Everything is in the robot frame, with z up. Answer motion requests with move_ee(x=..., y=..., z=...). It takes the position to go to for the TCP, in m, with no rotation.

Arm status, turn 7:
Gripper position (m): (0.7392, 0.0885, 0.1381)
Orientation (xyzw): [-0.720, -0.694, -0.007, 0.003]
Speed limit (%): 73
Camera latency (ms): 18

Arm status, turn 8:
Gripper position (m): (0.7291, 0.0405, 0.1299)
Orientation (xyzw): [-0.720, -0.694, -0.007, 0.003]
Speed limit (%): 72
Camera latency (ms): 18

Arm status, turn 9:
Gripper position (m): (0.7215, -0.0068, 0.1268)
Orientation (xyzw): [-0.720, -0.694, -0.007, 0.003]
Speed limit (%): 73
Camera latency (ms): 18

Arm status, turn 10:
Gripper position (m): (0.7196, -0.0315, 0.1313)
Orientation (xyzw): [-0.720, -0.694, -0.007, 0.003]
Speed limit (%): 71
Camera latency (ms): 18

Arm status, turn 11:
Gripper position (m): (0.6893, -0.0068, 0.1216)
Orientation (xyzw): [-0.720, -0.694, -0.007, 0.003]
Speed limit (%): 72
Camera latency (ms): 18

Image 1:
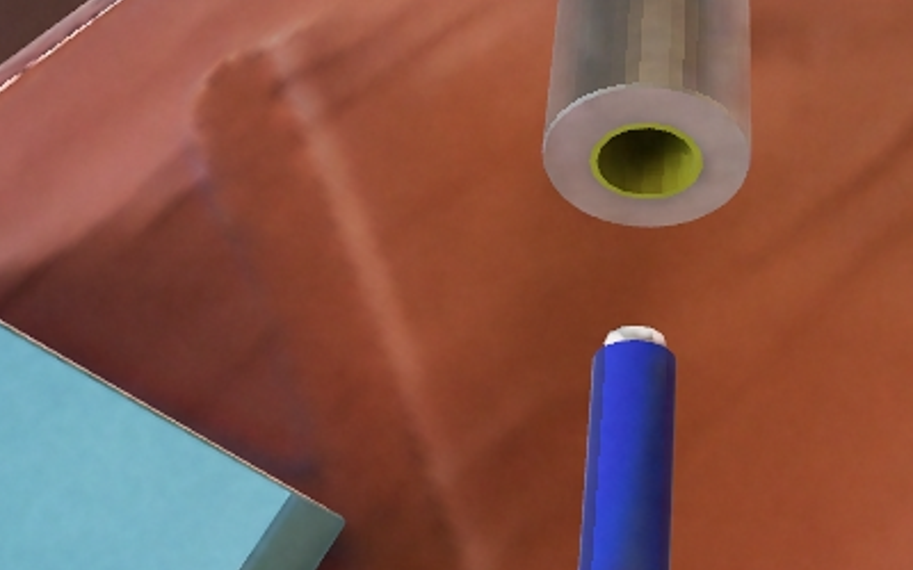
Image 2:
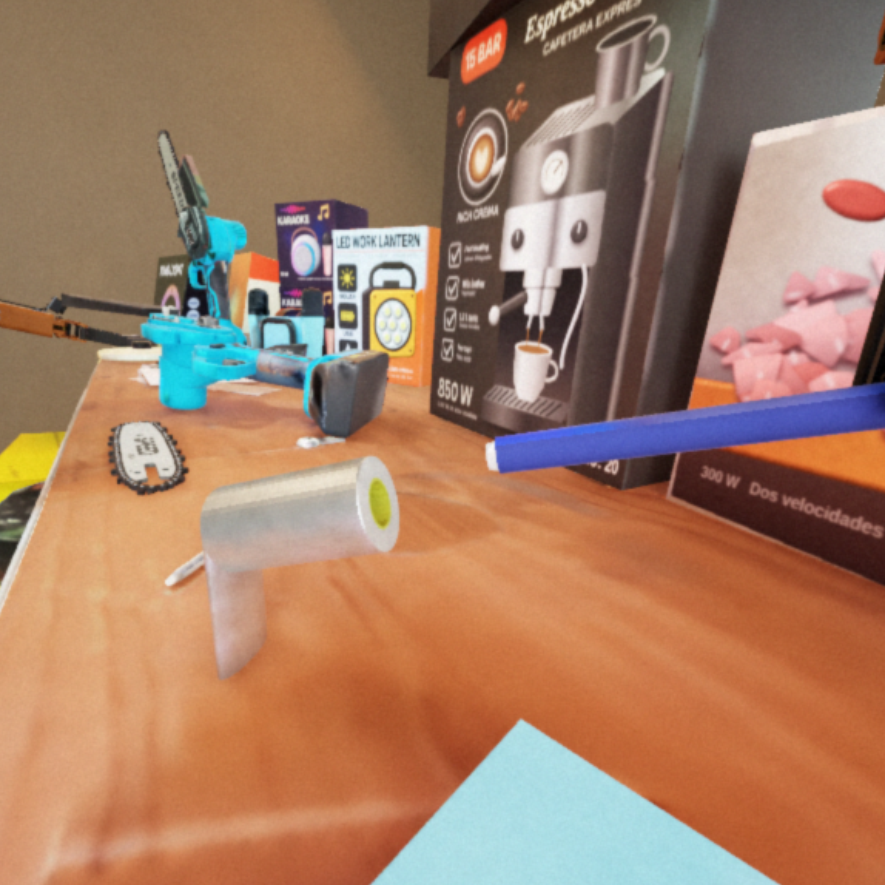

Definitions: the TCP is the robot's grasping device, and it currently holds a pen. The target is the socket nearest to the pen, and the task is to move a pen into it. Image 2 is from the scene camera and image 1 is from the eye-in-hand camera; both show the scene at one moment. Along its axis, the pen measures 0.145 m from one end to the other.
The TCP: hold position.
move_ee(x=0.6893, y=-0.0068, z=0.1216)
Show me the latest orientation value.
[-0.720, -0.694, -0.007, 0.003]
